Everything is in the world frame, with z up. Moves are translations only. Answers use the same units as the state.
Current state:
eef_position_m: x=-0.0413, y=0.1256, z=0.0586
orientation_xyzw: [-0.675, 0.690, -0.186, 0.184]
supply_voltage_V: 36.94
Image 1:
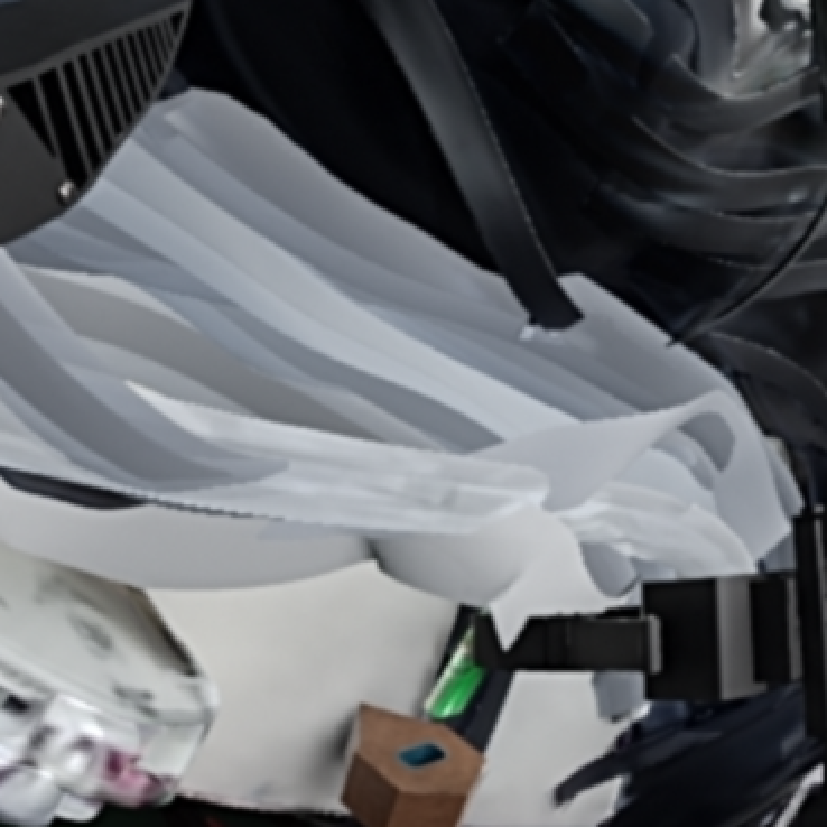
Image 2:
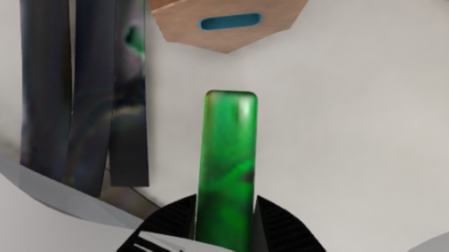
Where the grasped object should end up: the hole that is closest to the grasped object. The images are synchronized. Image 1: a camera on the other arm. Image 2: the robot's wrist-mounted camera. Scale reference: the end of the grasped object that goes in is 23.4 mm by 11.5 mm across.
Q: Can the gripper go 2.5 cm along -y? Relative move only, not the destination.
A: x=0.0000, y=-0.0250, z=0.0000
